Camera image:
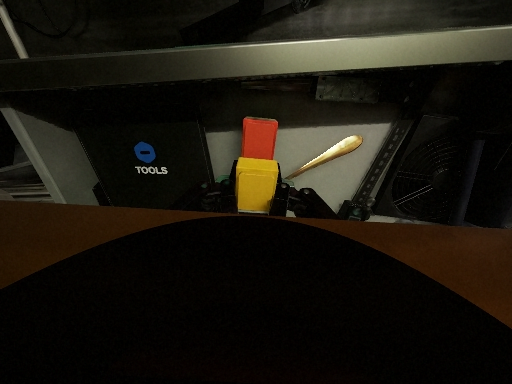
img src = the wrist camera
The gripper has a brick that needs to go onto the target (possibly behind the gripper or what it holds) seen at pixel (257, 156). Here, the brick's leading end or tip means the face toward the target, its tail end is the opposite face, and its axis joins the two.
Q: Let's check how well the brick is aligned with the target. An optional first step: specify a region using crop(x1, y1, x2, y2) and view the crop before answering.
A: crop(150, 80, 350, 280)
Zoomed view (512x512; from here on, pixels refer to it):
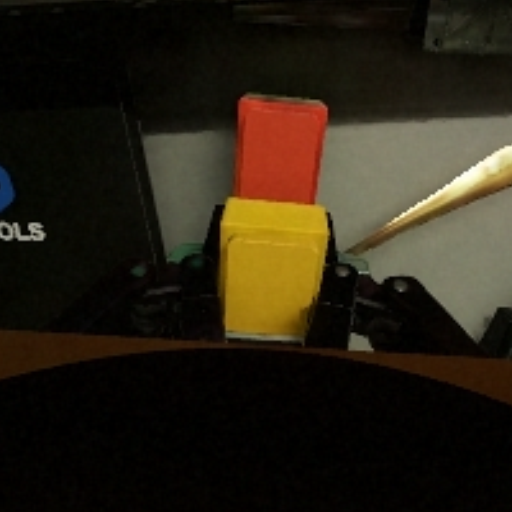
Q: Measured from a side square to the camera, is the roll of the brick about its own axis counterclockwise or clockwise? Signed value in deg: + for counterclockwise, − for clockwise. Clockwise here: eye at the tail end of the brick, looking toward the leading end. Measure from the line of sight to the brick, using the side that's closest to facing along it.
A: -1.1
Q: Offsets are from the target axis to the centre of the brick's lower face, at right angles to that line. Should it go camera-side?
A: Yes.
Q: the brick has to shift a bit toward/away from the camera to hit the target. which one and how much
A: toward, 27 mm
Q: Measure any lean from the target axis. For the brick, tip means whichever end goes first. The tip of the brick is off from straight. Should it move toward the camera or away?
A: away
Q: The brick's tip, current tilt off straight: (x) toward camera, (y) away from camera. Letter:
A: x
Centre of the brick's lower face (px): (268,282)
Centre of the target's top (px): (274,194)
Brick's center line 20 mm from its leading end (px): (265,316)
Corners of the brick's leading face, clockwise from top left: (227,196), (325,205), (301,352), (221,345)
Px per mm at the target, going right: 2.7
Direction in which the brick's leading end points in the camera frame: [0.03, -0.55, 0.83]
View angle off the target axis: 14.4 degrees
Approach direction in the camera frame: [0.03, -0.43, 0.90]
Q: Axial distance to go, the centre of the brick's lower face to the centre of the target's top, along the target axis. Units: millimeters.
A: Hard to tell from nearly end-on: probably 10 to 29 mm. A side view would settle it.
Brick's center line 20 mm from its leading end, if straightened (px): (266,308)
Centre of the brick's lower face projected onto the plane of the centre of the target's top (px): (270,261)
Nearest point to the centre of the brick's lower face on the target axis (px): (273,209)
